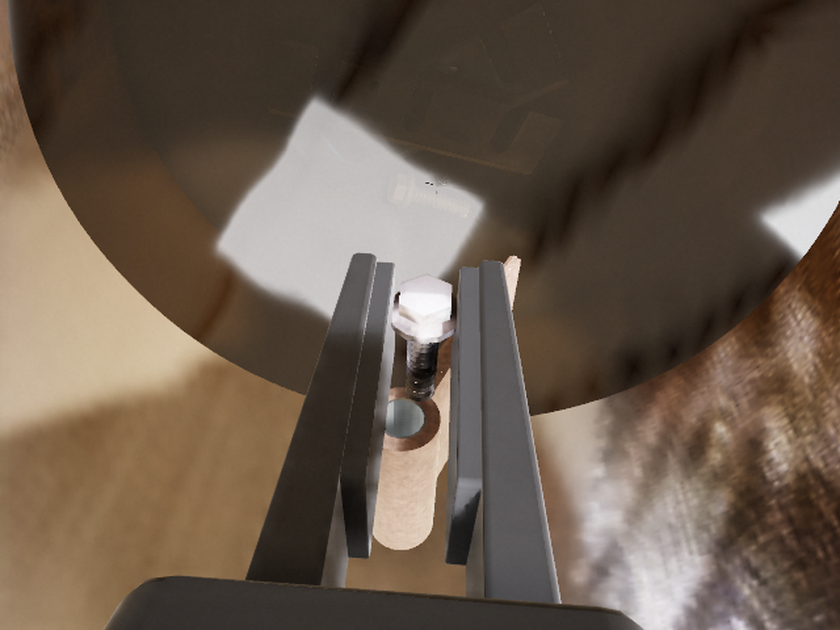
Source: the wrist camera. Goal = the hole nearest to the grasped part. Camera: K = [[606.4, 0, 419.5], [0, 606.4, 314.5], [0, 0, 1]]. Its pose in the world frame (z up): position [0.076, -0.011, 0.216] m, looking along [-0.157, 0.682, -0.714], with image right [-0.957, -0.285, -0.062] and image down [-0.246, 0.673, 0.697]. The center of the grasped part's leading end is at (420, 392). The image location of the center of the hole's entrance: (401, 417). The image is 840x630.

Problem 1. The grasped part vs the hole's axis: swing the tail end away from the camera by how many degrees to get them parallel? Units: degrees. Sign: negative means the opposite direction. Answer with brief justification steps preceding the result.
If it were straight, the grasped part would be seen about 38° from end-on
It's seen about 36° from end-on
Its tail end leans 38 - 36 = 2° closer to the camera, so its leading end points farther from the camera
So: 2
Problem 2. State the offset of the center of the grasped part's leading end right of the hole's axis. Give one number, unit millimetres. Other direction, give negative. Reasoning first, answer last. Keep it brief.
Leading end at (420, 392), hole at (401, 417)
Gap along the axis ≈ 2.3 mm
Pushed straight in, it lands at (419, 399)
Its miss has a component of 17.6 px right
Scale that way ≈ 5.06 px/mm
Offset = 17.6 / 5.06 = 3.5 mm
So: 3.5
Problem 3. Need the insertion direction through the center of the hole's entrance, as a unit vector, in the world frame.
[-0.26, 0.97, 0.00]
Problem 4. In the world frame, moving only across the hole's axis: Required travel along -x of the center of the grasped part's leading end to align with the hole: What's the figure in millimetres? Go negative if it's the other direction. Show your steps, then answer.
Move right ≈ -3.5 mm, along [-0.96, -0.26, -0.05]
Move farther from the camera ≈ -4.5 mm, along [0.05, 0.01, -1.00]
x: -3.5 × -0.96 + -4.5 × 0.05 = 3.1 mm
So: -3.1
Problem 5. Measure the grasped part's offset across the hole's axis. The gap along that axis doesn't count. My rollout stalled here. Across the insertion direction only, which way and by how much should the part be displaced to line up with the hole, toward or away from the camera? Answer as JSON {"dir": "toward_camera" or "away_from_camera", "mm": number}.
{"dir": "toward_camera", "mm": 4.5}
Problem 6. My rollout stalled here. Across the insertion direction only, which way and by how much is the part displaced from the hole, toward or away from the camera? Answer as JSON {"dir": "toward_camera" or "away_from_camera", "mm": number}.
{"dir": "away_from_camera", "mm": 4.5}
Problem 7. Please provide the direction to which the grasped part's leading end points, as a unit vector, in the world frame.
[-0.25, 0.97, -0.05]
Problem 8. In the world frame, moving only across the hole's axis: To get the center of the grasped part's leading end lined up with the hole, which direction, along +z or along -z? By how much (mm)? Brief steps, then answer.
Move right ≈ -3.5 mm, along [-0.96, -0.26, -0.05]
Move farther from the camera ≈ -4.5 mm, along [0.05, 0.01, -1.00]
z: -3.5 × -0.05 + -4.5 × -1.0 = 4.7 mm
So: +z, 4.7 mm
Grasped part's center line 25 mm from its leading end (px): (425, 304)
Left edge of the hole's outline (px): (379, 417)
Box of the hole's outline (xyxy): [379, 400, 424, 436]
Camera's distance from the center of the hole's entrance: 12.0 cm
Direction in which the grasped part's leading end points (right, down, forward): [-0.03, 0.68, 0.73]
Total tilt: 3 degrees
